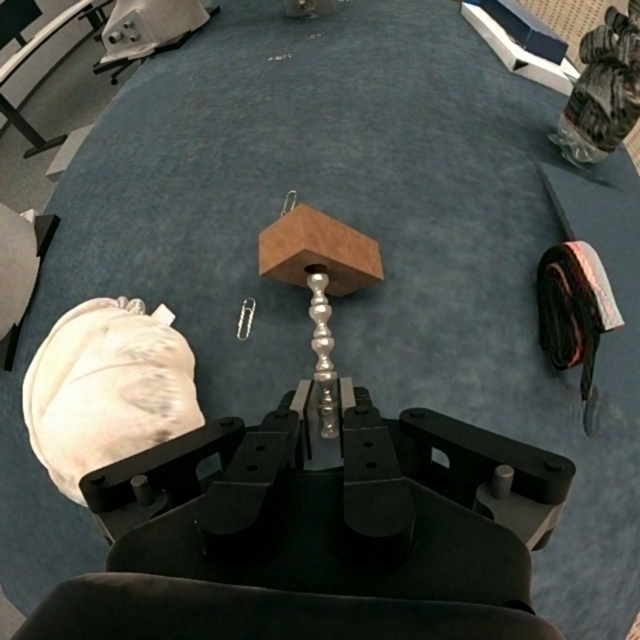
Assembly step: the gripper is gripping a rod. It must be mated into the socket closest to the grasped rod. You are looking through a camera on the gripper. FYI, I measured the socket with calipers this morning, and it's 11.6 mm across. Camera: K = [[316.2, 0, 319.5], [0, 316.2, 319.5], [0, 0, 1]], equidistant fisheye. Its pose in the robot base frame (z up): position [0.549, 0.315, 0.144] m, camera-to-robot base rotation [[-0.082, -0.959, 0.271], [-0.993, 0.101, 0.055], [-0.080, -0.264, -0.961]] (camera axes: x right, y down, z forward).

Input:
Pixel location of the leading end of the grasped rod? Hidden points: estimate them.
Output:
(317, 276)
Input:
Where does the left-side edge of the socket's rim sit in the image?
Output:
(303, 269)
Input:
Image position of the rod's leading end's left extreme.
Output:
(306, 276)
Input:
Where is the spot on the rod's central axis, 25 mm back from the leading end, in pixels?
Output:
(321, 324)
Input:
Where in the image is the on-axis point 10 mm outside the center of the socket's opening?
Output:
(317, 287)
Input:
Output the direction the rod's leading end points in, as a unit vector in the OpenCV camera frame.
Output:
[-0.08, -0.98, 0.18]
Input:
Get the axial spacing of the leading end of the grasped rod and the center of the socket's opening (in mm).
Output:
2.3
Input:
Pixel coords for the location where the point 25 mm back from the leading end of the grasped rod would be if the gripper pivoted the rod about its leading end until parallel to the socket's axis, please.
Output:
(321, 323)
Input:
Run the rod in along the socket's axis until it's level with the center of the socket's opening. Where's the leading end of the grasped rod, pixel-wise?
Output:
(317, 271)
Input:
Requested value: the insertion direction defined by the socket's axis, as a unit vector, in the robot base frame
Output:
[1.00, 0.00, 0.00]
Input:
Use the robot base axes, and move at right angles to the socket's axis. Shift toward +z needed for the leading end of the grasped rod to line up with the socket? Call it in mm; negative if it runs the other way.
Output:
3.9
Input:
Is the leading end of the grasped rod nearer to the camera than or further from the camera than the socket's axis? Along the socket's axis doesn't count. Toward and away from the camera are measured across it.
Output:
further
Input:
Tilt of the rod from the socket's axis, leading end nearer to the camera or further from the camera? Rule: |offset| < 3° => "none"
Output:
nearer
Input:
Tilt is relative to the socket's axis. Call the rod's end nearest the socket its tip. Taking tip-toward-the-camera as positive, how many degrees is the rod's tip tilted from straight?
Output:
5.4 degrees
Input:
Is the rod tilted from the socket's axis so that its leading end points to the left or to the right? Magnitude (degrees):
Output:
0.4° right
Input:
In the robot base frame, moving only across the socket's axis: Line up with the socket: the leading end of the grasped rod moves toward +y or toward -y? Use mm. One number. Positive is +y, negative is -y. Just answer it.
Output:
0.4
